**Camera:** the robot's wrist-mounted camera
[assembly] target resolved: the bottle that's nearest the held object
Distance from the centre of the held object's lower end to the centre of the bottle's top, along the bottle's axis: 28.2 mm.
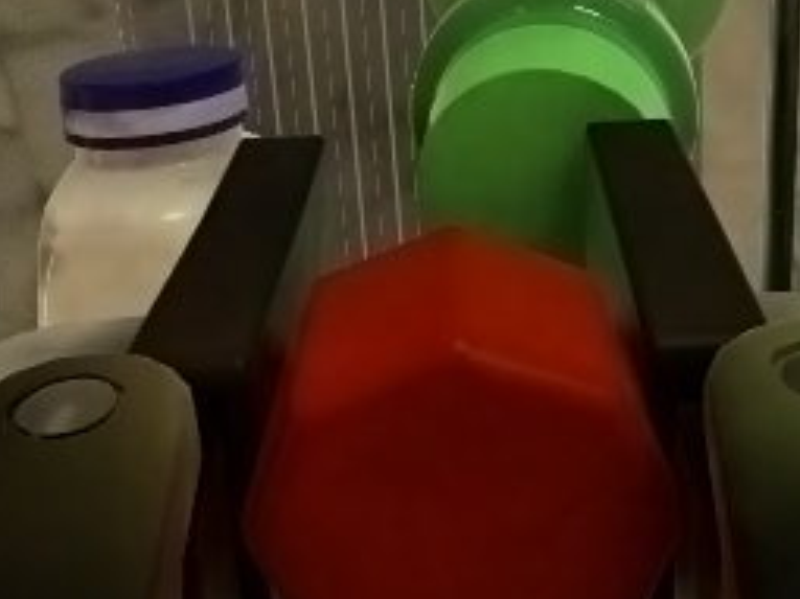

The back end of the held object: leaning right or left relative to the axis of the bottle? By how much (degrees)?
7° right

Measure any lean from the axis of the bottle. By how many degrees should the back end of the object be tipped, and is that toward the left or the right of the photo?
7°, toward the left.

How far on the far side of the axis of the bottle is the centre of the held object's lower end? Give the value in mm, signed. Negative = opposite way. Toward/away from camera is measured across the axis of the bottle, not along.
2.8

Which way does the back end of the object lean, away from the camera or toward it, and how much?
Toward the camera, 2 degrees.

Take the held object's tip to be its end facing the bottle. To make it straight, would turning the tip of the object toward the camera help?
Yes

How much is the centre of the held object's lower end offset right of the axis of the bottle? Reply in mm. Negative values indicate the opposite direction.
-3.0

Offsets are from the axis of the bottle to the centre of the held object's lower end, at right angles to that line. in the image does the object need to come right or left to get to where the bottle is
right
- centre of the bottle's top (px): (542, 189)
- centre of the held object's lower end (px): (461, 401)
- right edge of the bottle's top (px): (670, 214)
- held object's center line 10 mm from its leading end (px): (462, 502)
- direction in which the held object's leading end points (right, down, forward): [-0.02, -0.30, 0.95]
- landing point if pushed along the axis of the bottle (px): (503, 212)
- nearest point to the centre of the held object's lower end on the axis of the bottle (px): (514, 373)
